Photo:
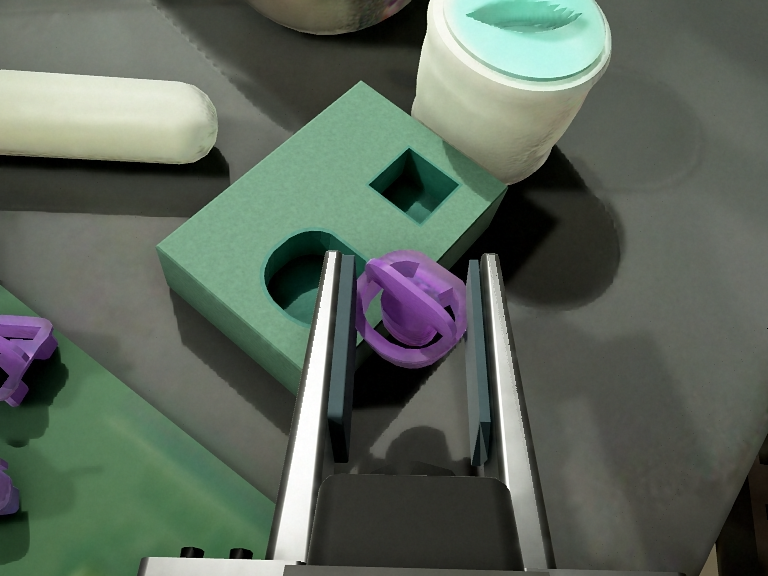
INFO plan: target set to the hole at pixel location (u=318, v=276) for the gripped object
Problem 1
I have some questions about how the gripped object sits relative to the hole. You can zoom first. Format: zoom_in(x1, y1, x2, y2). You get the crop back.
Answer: zoom_in(250, 146, 680, 576)
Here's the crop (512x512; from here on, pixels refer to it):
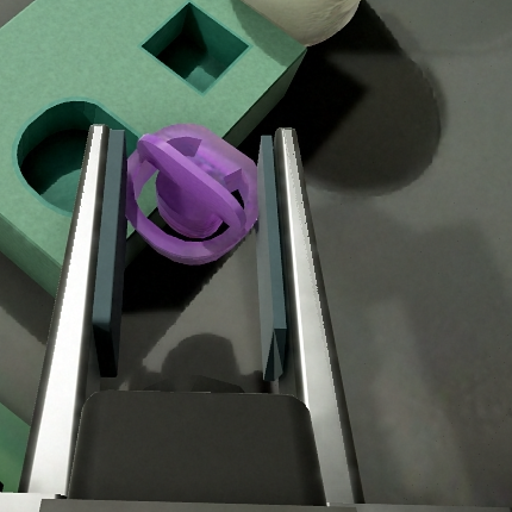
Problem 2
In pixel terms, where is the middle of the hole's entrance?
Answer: (81, 155)
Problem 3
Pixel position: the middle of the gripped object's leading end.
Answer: (190, 207)
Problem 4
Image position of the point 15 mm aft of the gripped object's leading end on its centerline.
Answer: (191, 181)
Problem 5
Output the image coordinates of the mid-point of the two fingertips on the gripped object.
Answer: (191, 163)
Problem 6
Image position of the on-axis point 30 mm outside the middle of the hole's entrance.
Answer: (89, 86)
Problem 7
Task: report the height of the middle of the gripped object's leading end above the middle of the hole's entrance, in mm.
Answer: 11.8 mm
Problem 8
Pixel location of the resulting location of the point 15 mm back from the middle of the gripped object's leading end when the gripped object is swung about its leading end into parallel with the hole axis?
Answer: (202, 177)
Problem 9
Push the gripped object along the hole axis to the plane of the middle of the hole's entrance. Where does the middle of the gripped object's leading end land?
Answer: (181, 228)
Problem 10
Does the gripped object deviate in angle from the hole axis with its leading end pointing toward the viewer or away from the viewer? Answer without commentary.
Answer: Away
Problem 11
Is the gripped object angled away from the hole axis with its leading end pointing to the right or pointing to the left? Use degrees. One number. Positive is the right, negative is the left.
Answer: 8
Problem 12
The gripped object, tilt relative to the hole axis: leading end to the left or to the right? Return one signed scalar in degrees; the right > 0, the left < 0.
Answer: 8
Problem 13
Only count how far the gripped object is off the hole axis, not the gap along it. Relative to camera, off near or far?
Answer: Near
